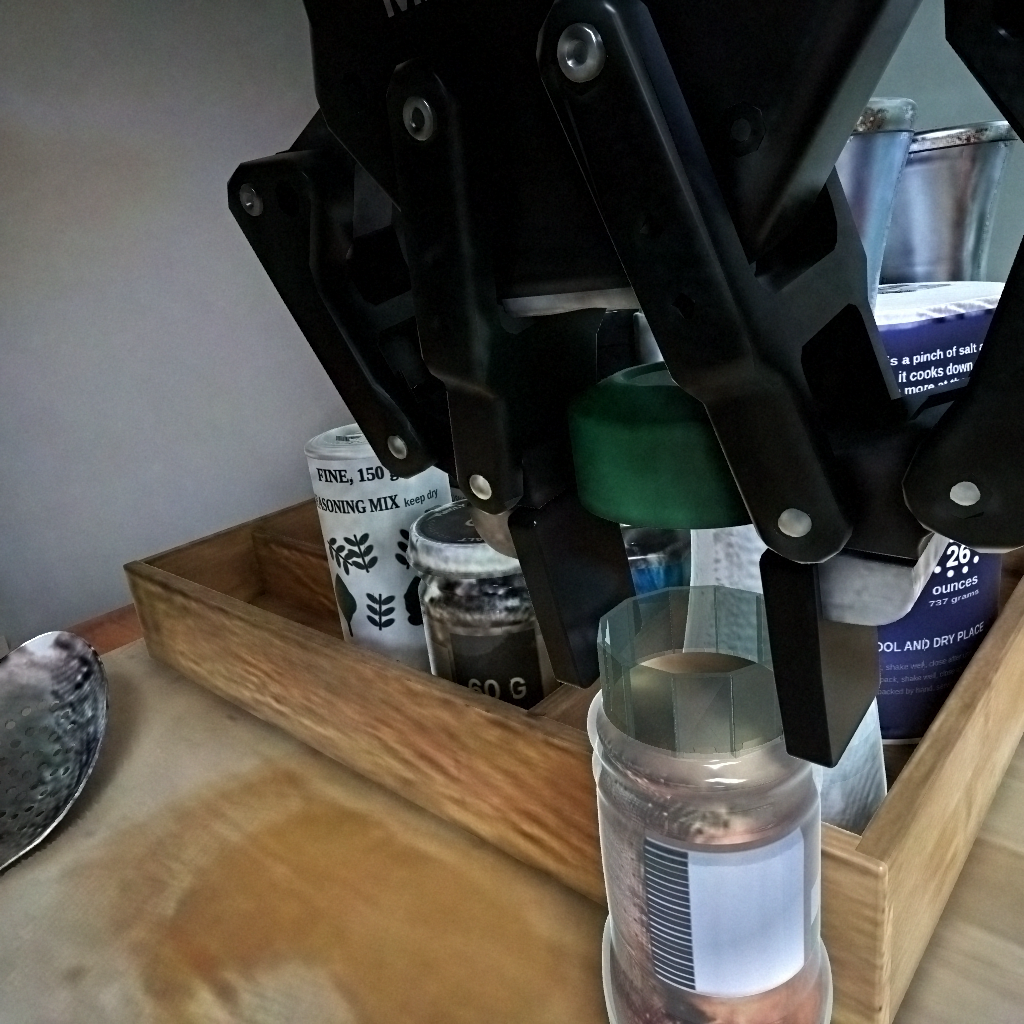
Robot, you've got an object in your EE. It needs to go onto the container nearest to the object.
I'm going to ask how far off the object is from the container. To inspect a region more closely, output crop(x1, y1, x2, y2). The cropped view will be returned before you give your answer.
crop(440, 310, 890, 760)
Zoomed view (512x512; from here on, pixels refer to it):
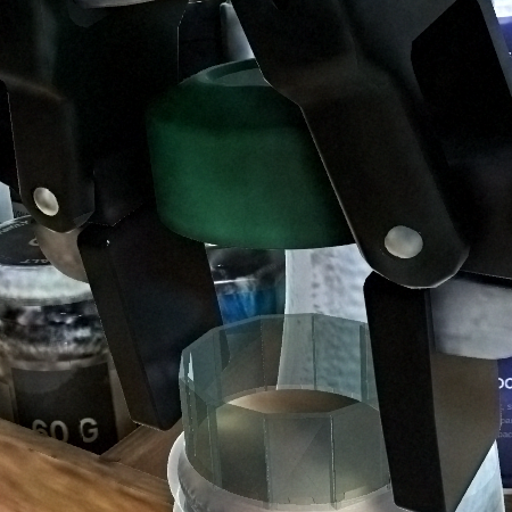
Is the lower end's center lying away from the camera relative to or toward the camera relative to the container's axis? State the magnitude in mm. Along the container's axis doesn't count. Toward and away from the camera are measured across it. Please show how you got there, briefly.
Lower end at (294, 202), container at (291, 360)
Gap along the axis ≈ 24.3 mm
Pushed straight on, it lands at (302, 353)
Its miss has a component of 6.4 px away from the camera
Scale that way ≈ 3.02 px/mm
Offset = 6.4 / 3.02 = 2.1 mm
Answer: 2.1 mm away
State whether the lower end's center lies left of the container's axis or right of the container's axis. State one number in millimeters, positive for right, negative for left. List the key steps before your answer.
Lower end at (294, 202), container at (291, 360)
Gap along the axis ≈ 24.3 mm
Pushed straight on, it lands at (302, 353)
Its miss has a component of 10.9 px right
Scale that way ≈ 6.73 px/mm
Offset = 10.9 / 6.73 = 1.6 mm
Answer: 1.6
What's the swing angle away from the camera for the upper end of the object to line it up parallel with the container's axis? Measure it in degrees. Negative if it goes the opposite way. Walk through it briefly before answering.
If it were straight, the object would be seen about 72° from end-on
It's seen about 72° from end-on
Its upper end leans 72 - 72 = 0°
Answer: 0
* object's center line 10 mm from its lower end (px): (291, 135)
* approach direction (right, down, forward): [0.12, 0.94, 0.31]
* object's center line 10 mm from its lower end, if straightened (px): (291, 135)
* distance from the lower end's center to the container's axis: 2.7 mm
